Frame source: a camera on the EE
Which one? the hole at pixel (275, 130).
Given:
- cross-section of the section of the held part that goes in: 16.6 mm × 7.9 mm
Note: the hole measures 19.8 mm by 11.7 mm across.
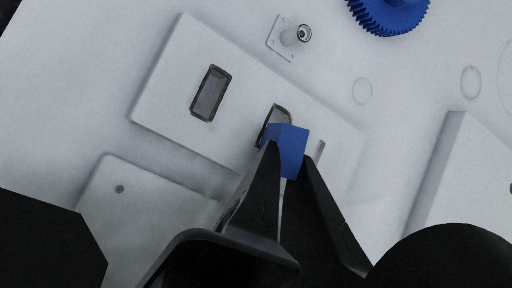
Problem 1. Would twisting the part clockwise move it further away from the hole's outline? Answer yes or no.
No
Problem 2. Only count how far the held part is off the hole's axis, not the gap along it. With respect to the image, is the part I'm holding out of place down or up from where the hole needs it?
down
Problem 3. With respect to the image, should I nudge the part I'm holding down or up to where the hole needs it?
up
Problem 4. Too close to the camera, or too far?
Too close.
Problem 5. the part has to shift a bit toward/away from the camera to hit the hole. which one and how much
away, 5.6 mm
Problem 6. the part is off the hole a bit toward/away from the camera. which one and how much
toward, 5.6 mm
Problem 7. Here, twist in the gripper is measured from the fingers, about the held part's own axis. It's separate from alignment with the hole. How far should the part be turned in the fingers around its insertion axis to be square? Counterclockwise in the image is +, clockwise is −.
-9°
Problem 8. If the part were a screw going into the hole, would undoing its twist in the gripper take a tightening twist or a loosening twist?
It would take a tightening twist of 9 degrees.
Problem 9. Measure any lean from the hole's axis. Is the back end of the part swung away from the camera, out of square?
No
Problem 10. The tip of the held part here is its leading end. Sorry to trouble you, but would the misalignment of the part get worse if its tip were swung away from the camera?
Yes
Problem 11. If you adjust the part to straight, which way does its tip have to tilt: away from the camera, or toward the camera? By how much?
Toward the camera, 11 degrees
